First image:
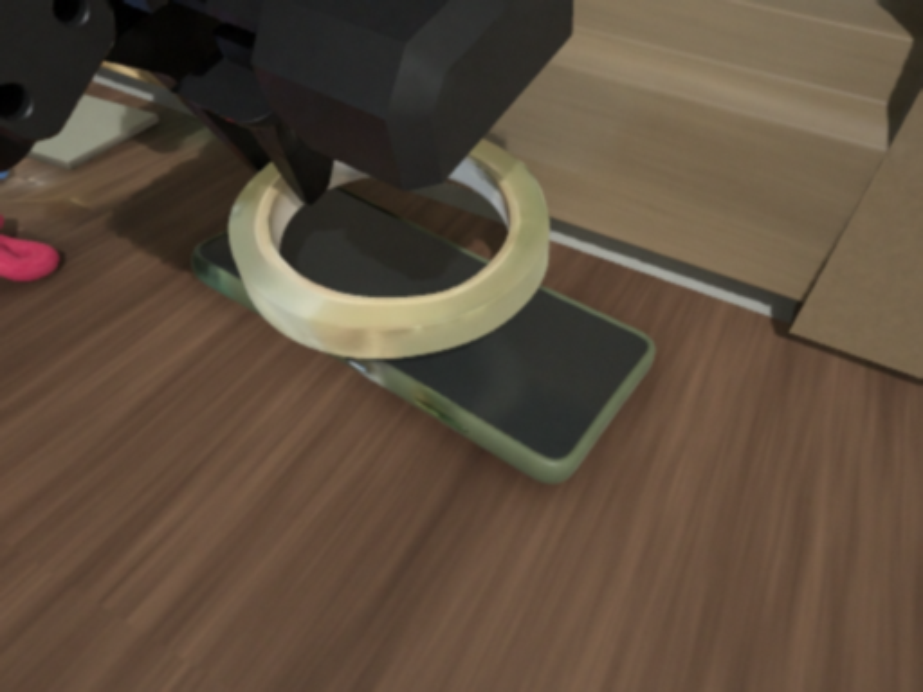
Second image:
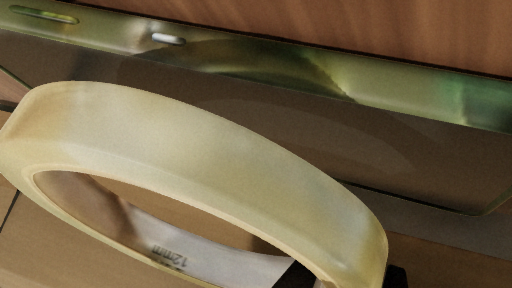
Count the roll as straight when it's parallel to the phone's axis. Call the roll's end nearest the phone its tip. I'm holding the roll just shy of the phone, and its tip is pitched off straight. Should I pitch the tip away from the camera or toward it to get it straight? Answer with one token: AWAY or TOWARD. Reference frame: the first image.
TOWARD

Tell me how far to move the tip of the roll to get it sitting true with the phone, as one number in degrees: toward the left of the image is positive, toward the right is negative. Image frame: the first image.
7°

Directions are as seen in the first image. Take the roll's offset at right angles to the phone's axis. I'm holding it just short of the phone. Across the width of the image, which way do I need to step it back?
To the right.

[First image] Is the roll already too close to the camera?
Yes

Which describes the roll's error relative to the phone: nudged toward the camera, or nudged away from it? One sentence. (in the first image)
It's nudged toward the camera.
